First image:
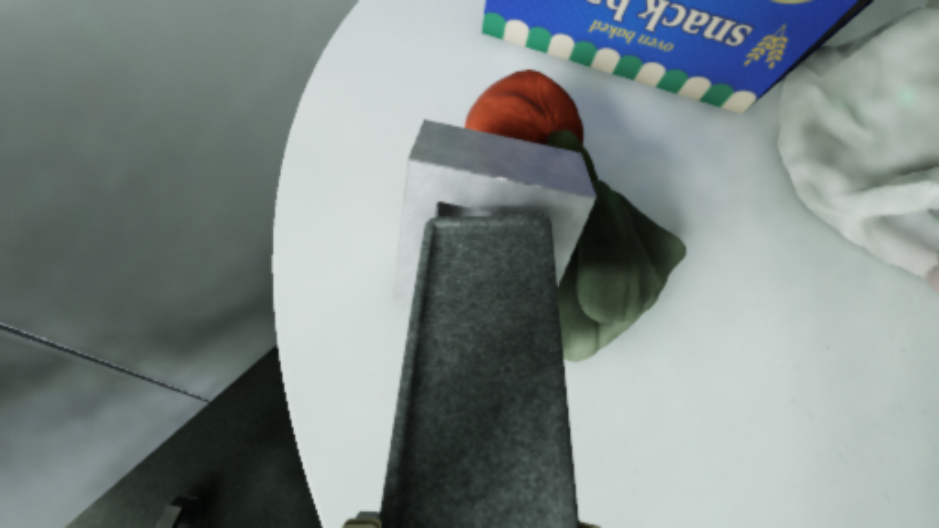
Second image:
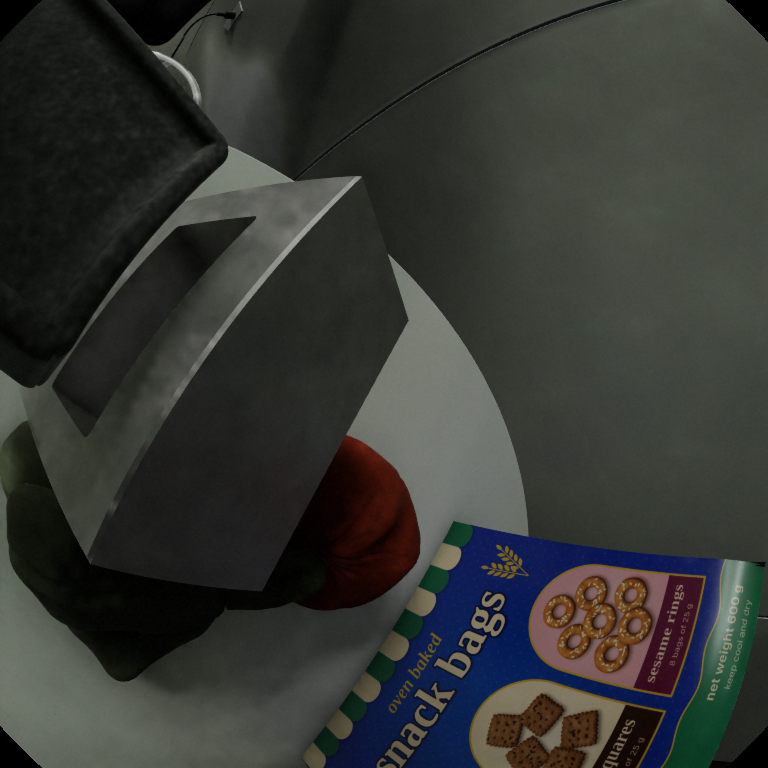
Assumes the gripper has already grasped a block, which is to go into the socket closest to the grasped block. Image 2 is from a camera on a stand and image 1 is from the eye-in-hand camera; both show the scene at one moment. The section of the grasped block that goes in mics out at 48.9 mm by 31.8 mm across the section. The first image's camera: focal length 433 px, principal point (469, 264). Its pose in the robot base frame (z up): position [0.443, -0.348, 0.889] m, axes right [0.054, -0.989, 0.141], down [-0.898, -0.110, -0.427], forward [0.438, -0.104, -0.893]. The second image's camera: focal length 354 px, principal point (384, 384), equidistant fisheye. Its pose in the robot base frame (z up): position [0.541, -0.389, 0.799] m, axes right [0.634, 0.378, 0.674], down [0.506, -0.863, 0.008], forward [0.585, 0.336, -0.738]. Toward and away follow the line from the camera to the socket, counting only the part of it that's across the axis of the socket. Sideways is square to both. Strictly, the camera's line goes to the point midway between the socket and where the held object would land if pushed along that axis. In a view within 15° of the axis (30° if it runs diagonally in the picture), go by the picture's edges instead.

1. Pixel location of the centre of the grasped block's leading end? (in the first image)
(490, 240)
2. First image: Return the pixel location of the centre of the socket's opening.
(488, 245)
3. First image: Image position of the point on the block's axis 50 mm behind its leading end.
(487, 351)
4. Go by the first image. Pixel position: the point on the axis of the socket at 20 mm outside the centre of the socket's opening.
(486, 274)
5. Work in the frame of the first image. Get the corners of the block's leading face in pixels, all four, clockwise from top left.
(429, 215), (547, 211), (544, 263), (441, 265)
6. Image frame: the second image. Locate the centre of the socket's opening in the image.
(135, 304)
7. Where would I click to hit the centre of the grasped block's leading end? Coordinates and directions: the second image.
(123, 267)
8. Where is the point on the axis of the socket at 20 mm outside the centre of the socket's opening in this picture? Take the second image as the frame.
(73, 234)
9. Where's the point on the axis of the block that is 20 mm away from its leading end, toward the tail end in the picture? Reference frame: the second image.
(47, 194)
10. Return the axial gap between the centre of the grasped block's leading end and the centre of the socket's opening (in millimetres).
10.0 mm
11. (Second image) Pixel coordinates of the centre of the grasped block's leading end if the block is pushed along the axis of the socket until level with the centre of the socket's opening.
(157, 304)
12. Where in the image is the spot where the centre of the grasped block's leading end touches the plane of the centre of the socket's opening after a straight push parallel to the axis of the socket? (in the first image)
(490, 227)
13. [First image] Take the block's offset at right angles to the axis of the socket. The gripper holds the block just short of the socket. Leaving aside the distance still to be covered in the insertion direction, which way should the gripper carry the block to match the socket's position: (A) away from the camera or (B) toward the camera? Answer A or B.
A
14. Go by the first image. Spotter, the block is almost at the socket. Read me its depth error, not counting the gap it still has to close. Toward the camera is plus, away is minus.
+9.7 mm
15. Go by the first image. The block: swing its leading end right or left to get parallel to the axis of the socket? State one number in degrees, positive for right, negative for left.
1
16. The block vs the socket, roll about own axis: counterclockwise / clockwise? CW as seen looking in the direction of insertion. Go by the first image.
Counterclockwise
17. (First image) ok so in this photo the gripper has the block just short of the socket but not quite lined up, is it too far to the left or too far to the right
too far to the right
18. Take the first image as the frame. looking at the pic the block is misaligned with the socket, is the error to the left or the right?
to the right
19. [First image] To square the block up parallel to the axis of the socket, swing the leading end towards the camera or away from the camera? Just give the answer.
Away
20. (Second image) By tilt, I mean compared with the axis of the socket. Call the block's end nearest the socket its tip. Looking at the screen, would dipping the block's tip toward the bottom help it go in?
Yes
